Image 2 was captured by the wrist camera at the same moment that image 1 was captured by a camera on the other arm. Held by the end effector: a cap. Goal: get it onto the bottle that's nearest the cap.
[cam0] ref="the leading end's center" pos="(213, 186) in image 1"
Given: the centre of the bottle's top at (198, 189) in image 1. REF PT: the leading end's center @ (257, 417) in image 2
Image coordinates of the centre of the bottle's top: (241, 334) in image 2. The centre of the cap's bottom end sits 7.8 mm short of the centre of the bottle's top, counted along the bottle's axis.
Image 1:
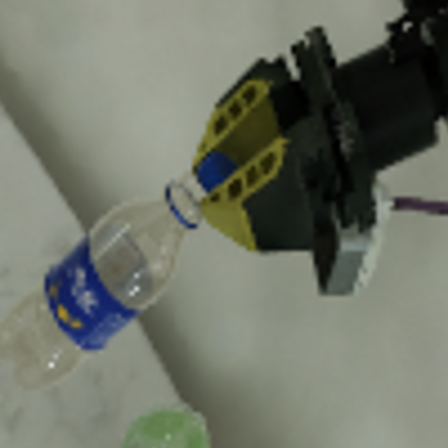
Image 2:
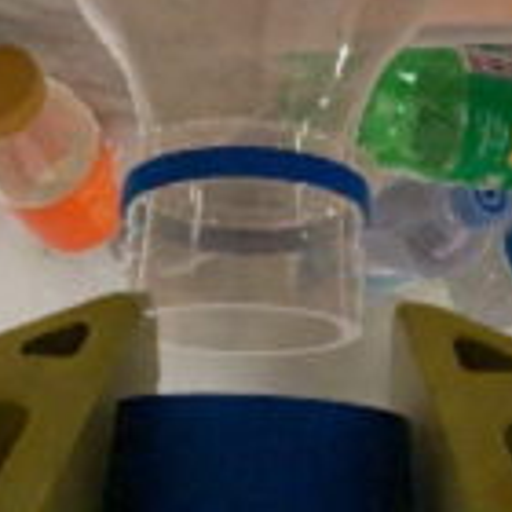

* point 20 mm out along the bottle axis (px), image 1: (221, 164)
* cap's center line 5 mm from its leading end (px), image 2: (254, 482)
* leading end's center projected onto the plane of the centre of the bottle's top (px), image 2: (260, 324)
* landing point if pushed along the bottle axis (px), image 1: (204, 195)
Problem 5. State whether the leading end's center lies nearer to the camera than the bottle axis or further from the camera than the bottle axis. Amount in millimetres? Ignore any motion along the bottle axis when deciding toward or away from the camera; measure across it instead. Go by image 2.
nearer, 5.0 mm
